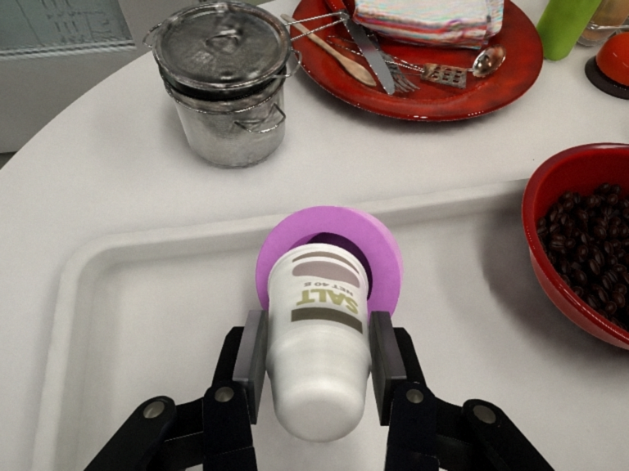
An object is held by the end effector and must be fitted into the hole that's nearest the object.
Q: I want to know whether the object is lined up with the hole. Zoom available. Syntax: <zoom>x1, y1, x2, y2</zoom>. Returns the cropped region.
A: <zoom>150, 201, 420, 471</zoom>
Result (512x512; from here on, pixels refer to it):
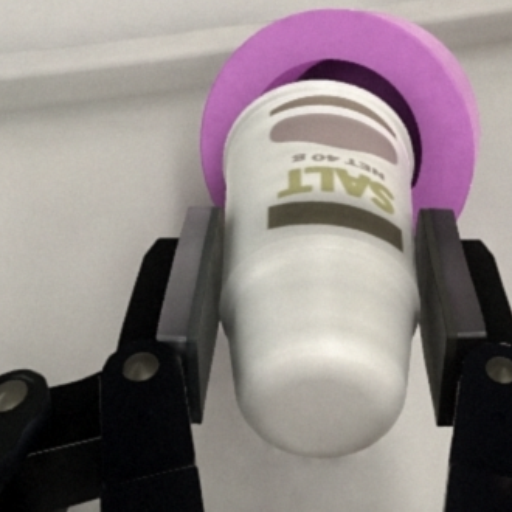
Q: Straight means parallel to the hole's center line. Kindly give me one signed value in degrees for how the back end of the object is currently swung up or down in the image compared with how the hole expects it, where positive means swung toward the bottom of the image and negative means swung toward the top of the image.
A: +24°
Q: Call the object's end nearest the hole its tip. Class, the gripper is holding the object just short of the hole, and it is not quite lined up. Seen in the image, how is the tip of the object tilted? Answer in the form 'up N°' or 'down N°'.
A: up 24°
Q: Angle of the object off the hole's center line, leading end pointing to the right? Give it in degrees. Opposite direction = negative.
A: -13
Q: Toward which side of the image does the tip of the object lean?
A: Left
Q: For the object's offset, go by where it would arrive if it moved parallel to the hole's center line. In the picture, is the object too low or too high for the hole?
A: It's too low in the picture.
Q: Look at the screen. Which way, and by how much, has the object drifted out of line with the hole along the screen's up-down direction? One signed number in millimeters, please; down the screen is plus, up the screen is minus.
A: +1 mm
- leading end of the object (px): (318, 161)
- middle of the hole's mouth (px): (330, 149)
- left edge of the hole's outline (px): (244, 146)
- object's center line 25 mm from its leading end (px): (318, 228)
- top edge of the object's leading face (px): (318, 78)
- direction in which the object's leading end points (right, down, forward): [0.00, -0.46, 0.89]
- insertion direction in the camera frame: [0.24, -0.06, 0.97]
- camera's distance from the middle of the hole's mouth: 20.4 cm
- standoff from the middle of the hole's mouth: 13 mm
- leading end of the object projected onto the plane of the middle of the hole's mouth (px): (330, 152)
